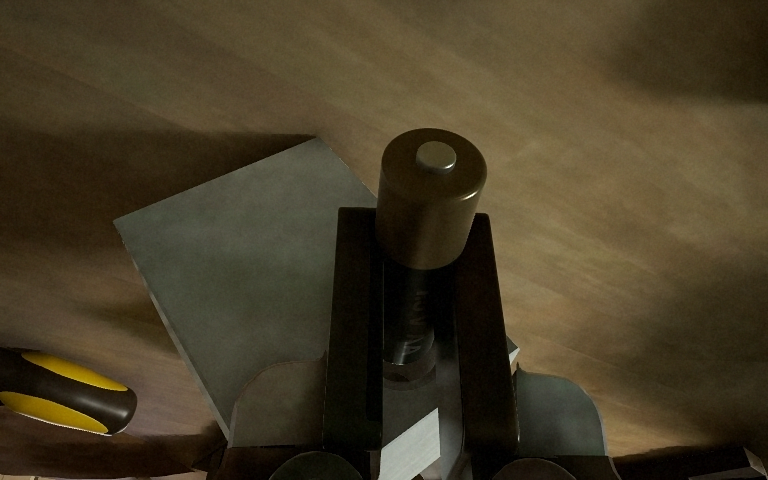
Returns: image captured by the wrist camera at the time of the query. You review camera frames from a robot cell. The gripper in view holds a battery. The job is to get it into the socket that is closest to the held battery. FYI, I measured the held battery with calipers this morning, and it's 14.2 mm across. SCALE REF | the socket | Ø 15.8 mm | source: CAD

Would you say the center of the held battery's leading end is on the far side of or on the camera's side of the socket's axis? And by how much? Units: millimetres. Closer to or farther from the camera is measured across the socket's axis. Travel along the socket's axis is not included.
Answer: 1.8 mm to the far side
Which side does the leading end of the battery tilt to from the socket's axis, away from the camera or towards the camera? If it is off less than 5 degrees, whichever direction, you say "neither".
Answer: neither
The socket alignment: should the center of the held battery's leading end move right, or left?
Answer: Right
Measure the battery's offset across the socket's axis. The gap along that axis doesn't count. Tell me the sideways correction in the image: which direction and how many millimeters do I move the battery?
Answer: Right, 0.8 mm
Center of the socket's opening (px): (400, 345)
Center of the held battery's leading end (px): (398, 334)
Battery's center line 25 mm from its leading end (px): (413, 265)
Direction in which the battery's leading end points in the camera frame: [-0.08, 0.61, 0.79]
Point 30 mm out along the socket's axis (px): (419, 258)
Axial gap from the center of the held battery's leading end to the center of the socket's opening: 0.7 mm
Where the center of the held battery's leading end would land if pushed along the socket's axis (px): (398, 336)
